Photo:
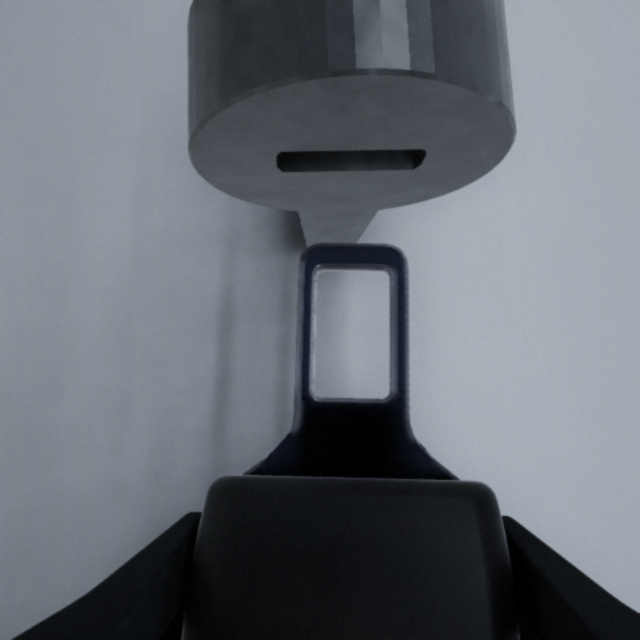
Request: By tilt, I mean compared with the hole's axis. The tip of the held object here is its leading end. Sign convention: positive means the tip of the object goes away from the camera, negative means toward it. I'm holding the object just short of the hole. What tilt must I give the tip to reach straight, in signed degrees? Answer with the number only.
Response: -3
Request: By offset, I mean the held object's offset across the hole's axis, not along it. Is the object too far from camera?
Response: Yes
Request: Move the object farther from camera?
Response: No
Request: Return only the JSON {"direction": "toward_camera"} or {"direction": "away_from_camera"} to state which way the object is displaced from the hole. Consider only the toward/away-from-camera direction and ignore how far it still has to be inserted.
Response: {"direction": "away_from_camera"}
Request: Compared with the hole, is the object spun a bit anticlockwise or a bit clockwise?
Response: anticlockwise
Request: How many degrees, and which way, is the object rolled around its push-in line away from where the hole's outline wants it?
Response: 5° counterclockwise.
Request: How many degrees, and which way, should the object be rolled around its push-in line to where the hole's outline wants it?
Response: 5° clockwise.
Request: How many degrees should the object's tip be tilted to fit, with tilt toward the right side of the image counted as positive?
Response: -3°
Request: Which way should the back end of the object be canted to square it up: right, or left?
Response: It should be canted right.
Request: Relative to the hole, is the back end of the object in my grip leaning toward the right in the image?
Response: No
